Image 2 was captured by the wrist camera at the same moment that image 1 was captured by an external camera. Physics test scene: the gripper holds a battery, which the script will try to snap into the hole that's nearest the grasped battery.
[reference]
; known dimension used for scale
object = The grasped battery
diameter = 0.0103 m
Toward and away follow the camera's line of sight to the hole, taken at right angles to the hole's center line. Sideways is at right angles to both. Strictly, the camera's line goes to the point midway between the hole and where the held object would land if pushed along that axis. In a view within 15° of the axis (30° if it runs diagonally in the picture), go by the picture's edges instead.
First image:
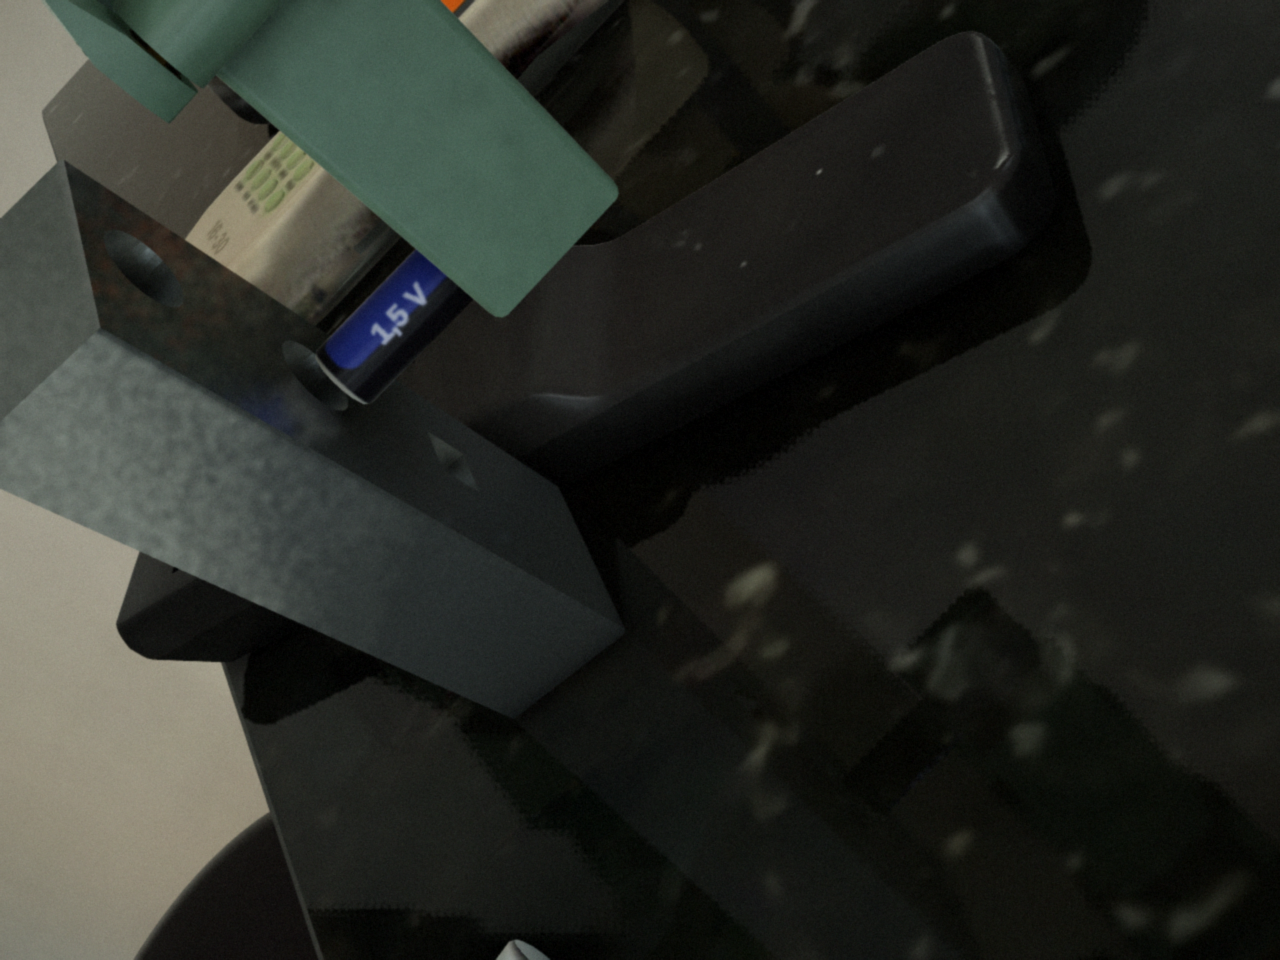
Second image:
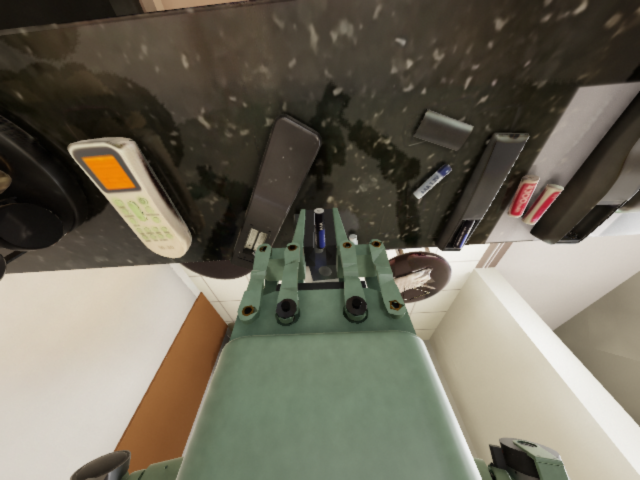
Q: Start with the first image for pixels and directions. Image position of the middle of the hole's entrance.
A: (315, 375)
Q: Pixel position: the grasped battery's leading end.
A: (339, 381)
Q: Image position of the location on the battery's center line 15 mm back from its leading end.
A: (415, 303)
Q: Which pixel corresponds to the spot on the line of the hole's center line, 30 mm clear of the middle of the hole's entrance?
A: (474, 235)
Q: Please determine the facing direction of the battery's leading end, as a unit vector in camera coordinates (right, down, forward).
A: [-0.71, 0.70, 0.06]
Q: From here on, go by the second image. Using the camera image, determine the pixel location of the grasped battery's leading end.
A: (320, 246)
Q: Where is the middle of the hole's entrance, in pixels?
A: (317, 249)
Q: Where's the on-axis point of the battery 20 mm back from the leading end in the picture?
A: (320, 231)
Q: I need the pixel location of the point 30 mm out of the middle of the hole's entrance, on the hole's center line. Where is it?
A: (322, 226)
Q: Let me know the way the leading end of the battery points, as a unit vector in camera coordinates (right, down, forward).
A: [0.04, 0.77, 0.63]
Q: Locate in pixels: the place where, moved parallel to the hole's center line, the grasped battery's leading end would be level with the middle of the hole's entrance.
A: (320, 248)
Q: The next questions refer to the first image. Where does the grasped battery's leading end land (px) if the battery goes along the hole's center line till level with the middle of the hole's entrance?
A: (325, 393)
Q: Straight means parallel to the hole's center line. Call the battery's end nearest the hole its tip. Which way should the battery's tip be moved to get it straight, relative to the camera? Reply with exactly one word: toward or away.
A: away
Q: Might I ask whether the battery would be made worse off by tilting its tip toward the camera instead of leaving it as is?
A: Yes
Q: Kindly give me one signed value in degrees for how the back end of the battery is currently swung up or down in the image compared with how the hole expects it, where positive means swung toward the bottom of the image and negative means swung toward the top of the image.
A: -4°
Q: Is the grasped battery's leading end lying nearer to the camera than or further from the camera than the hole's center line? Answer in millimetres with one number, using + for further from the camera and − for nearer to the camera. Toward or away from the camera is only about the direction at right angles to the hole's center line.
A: -2.0
